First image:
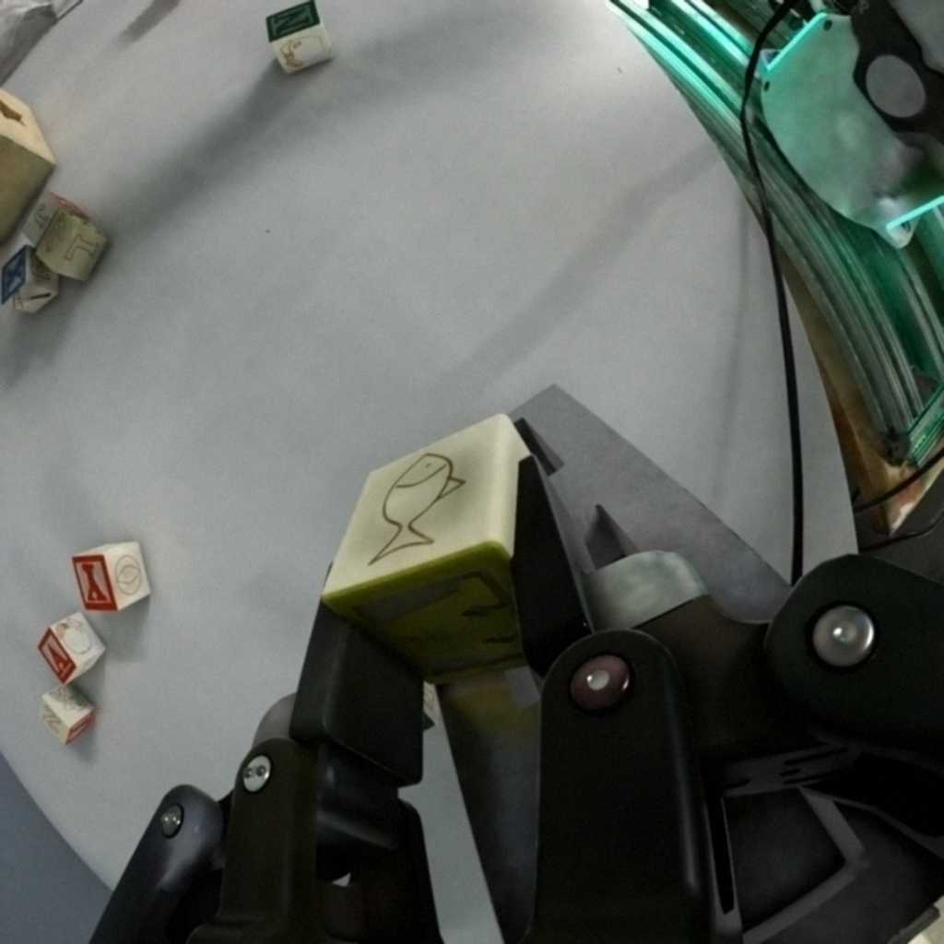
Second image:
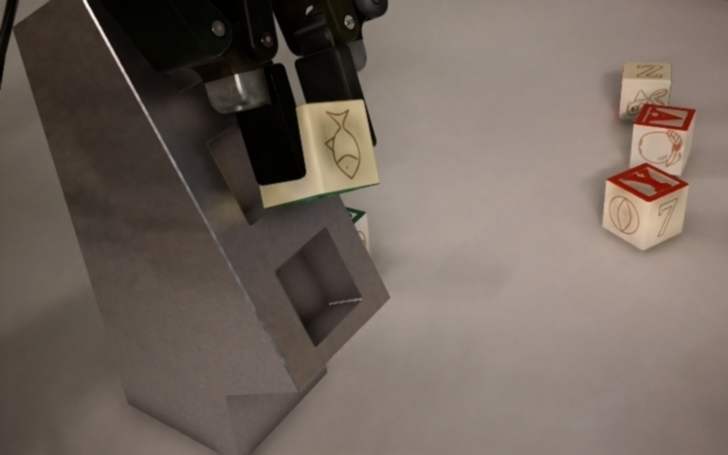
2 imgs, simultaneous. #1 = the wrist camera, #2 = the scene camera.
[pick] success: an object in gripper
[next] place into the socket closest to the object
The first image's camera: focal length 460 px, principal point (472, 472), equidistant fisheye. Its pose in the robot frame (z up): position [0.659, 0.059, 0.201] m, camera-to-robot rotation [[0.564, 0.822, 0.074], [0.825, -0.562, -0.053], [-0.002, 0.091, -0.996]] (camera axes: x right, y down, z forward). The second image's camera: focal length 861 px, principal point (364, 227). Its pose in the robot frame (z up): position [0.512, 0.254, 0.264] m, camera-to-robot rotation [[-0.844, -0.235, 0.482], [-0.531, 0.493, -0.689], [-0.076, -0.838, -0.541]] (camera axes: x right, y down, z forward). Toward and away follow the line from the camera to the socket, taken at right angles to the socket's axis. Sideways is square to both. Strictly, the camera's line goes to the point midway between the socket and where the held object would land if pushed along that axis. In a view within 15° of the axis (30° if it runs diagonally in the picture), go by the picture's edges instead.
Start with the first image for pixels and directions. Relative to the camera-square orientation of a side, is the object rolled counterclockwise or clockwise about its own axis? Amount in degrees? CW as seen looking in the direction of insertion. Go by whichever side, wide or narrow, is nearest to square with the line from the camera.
clockwise, 33°
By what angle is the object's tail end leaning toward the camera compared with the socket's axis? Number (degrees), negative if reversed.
-1
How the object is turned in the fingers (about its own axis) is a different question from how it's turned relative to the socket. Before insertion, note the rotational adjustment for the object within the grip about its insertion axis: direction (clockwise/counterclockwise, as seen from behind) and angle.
Counterclockwise, 11°
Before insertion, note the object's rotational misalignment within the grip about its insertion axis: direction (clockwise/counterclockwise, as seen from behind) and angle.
Clockwise, 11°
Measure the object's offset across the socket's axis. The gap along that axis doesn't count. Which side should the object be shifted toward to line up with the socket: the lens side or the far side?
the lens side
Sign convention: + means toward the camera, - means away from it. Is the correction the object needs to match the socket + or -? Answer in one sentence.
The correction is +.
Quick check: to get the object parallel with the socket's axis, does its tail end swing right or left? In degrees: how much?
left, 1°
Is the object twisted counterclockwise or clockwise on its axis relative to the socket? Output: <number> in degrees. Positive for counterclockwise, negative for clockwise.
-21
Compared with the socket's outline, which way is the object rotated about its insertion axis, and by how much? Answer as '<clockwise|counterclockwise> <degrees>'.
clockwise 21
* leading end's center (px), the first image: (505, 603)
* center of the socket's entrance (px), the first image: (565, 596)
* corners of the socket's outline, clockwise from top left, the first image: (472, 585), (599, 503), (686, 607), (518, 711)
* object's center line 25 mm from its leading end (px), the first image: (433, 517)
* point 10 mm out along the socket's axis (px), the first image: (543, 566)
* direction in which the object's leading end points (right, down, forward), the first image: [0.50, 0.71, 0.50]
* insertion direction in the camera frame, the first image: [0.51, 0.70, 0.51]
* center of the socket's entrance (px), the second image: (257, 164)
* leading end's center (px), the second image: (285, 162)
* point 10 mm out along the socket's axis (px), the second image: (275, 158)
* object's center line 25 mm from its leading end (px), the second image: (334, 148)
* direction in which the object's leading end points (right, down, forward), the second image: [-0.72, 0.14, 0.68]
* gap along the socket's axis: 2 mm
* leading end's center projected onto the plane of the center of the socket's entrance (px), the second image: (281, 163)
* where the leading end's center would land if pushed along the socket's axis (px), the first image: (510, 609)
